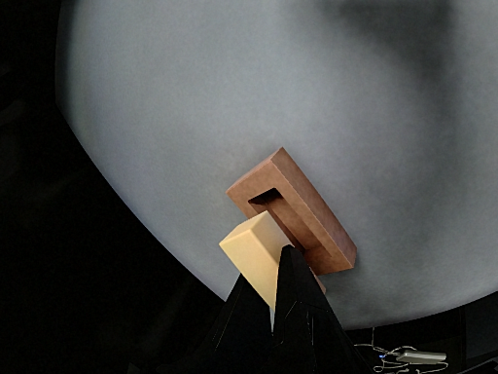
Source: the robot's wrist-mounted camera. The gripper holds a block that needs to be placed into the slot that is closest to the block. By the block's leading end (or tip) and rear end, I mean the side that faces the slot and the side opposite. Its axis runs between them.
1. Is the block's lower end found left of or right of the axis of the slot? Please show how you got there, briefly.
Leading end at [283, 258], slot at [290, 230]
Gap along the axis ≈ 25.6 mm
Pushed straight in, it lands at [298, 228]
Its miss has a component of 6.0 px right
Scale that way ≈ 1.53 px/mm
Offset = 6.0 / 1.53 = 3.9 mm
Answer: Right

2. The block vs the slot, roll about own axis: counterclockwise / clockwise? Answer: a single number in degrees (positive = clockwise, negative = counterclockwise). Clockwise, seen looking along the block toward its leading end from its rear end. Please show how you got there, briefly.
Across its leading end, its midline runs from [252, 216] to [310, 293]
Matched to the slot, that would run from [253, 215] to [309, 294]
So it's rolled about 1° counterclockwise
Answer: -1

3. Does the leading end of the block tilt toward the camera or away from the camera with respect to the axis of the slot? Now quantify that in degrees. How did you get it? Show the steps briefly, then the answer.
If it were straight, the block would be seen about 55° from end-on
It's seen about 41° from end-on
Its rear end leans 55 - 41 = 14° toward the camera, so its leading end points away from the camera
Answer: Away, 14 degrees

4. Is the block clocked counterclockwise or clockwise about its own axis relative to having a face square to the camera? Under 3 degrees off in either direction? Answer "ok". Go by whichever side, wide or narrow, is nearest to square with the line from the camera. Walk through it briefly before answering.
Across its leading end, its midline runs from [252, 216] to [310, 293]
Square to the camera, that would run from [238, 234] to [330, 281]
So it's rolled about 32° clockwise
Answer: Clockwise

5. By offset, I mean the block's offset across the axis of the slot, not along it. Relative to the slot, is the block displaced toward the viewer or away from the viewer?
Toward the viewer

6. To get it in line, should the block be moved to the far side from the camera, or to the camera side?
To the far side from the camera, 4.0 mm.

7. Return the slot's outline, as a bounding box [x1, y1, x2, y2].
[247, 188, 331, 261]

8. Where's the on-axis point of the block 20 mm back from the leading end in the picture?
[270, 281]

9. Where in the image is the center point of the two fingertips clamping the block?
[271, 258]

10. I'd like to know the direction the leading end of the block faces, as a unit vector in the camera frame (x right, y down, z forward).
[0.43, -0.31, 0.85]

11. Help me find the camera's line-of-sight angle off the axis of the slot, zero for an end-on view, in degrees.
47 degrees
